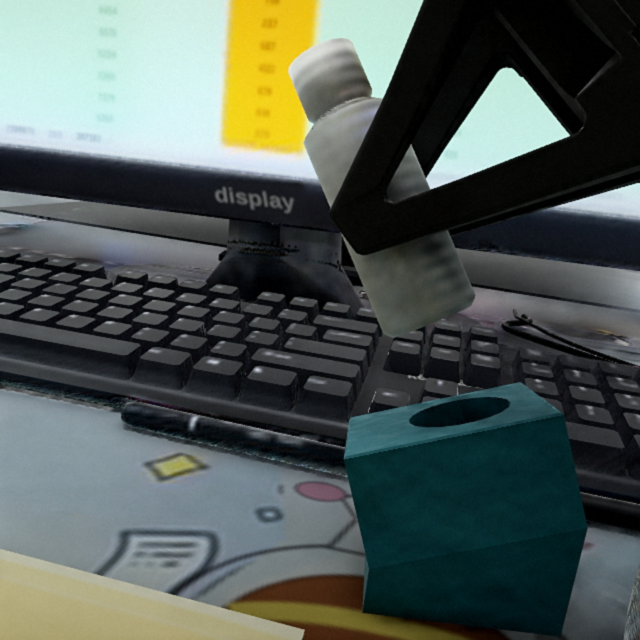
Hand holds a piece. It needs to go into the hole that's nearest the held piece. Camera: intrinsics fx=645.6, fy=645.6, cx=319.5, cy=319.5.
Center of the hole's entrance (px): (458, 411)
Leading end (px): (431, 321)
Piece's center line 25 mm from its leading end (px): (395, 237)
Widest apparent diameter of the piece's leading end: 96 px
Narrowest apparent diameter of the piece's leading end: 4 px
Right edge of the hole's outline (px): (510, 401)
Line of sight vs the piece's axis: 88 degrees
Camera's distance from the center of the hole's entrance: 18.3 cm
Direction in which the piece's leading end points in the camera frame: [0.38, 0.92, -0.03]
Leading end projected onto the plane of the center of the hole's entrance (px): (451, 412)
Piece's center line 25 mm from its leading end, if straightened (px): (411, 231)
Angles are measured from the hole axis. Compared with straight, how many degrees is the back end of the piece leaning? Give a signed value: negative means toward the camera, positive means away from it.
+3°
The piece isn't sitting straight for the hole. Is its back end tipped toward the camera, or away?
Away
